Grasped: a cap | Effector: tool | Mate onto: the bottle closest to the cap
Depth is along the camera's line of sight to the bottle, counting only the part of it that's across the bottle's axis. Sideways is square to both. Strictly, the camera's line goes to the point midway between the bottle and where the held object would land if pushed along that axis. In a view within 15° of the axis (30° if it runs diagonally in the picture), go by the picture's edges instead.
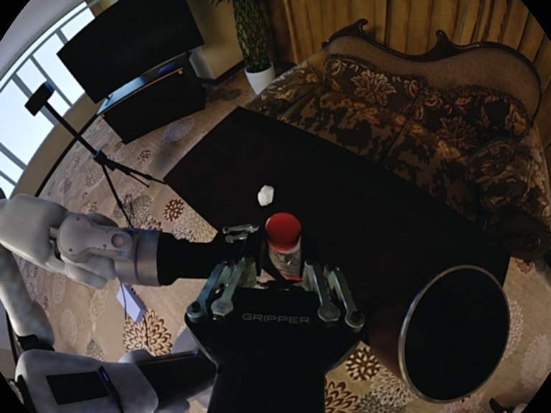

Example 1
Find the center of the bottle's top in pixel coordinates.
[287, 238]

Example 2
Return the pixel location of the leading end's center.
[282, 234]

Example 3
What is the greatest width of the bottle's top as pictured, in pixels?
31

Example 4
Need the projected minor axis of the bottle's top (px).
29

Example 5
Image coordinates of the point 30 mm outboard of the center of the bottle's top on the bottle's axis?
[282, 227]

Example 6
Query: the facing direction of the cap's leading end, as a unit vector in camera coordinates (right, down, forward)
[0.02, 0.45, 0.89]

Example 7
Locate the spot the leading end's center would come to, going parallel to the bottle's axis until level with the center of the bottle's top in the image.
[287, 244]

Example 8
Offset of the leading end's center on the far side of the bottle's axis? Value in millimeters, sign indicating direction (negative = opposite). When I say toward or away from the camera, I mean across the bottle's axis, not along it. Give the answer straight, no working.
-6.8

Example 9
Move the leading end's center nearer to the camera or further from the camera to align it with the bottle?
Further
